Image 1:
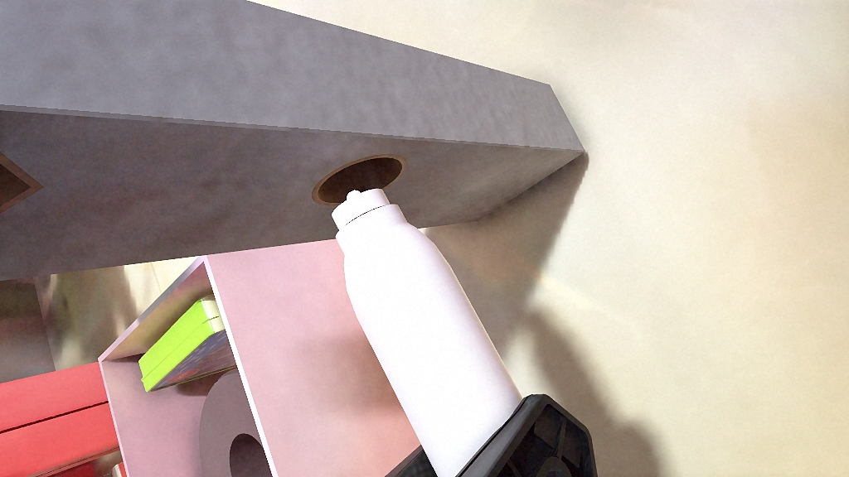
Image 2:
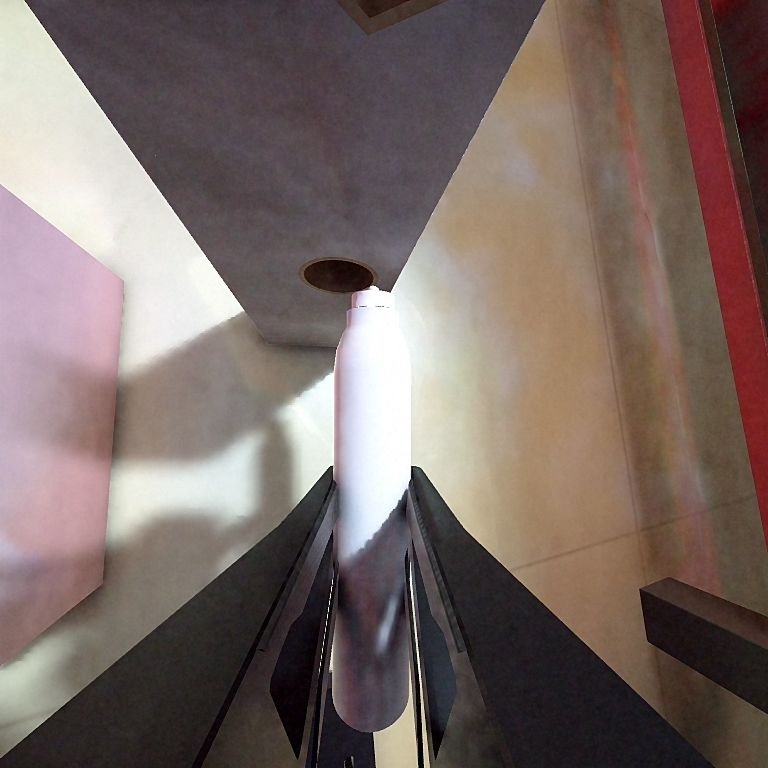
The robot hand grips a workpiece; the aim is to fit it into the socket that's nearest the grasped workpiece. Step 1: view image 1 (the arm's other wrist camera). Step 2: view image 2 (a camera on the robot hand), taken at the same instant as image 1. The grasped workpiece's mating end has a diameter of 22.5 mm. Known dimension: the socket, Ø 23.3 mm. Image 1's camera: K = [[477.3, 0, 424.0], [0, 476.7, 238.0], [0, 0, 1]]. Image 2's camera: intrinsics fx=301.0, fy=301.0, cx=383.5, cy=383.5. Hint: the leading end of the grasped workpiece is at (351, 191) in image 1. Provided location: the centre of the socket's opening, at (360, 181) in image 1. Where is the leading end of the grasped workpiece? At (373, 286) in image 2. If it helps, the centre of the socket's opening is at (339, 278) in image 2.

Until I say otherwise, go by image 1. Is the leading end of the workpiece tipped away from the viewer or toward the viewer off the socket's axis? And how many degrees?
toward, 4°

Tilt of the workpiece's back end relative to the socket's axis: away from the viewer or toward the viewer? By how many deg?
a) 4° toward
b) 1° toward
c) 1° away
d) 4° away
d

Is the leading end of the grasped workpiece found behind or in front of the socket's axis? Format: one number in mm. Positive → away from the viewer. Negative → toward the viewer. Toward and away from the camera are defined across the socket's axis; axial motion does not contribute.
-16

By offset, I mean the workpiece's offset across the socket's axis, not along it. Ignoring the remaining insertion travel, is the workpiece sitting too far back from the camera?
No.

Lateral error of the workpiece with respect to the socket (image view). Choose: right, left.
Left

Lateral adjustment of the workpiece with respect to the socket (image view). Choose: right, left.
Right

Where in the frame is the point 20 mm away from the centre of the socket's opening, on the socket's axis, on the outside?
(388, 250)

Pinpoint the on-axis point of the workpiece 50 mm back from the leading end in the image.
(458, 394)

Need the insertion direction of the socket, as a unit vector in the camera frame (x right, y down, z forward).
[-0.38, -0.90, 0.23]

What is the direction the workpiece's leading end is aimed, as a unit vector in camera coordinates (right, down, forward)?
[-0.47, -0.87, 0.15]

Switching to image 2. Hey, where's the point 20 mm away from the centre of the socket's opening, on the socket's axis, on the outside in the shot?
(338, 335)

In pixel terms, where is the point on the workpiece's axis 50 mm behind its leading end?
(372, 453)

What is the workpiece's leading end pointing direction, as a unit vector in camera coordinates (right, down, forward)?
[0.01, -1.00, -0.01]

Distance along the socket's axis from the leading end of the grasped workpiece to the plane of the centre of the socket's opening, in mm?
8 mm

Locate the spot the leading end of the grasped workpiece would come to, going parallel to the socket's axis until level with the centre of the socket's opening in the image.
(373, 261)

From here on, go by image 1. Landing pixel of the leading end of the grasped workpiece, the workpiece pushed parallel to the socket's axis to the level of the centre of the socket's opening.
(339, 161)
